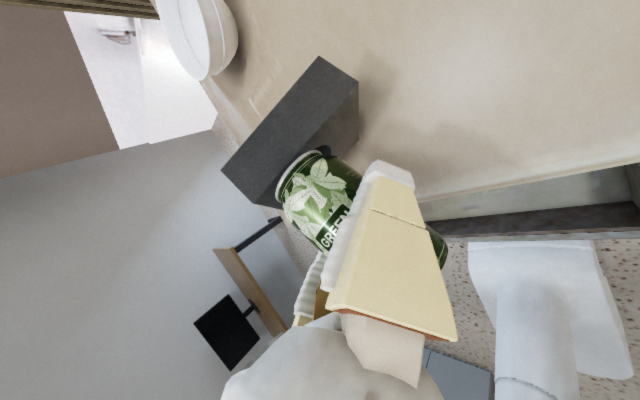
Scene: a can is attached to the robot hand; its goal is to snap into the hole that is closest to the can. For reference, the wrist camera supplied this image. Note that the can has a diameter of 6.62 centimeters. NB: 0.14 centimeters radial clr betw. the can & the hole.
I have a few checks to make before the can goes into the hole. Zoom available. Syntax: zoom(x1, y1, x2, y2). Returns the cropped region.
zoom(140, 60, 360, 280)
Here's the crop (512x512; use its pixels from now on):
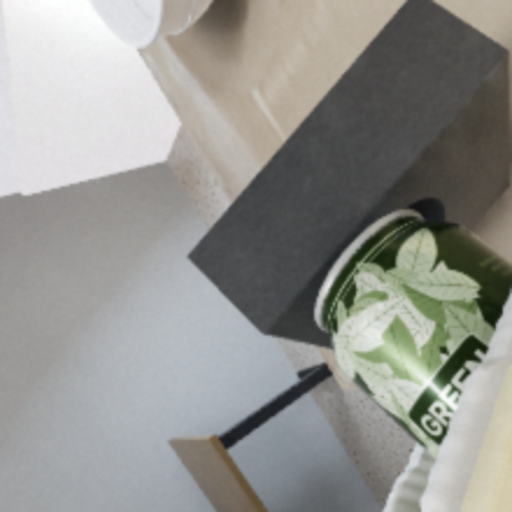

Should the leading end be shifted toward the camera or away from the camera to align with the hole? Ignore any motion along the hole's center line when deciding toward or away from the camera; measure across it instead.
away

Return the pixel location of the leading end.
(370, 271)

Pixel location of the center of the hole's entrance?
(391, 266)

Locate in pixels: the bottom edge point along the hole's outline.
(339, 326)

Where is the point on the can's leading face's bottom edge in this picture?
(322, 328)

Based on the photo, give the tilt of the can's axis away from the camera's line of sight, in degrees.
68°

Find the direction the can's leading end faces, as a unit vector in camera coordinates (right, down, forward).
[-0.74, -0.64, 0.23]

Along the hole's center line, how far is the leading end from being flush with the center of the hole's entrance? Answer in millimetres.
7 mm

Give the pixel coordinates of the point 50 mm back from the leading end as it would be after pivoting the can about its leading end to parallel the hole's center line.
(472, 363)

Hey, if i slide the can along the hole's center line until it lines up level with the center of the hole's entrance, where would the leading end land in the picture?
(357, 259)
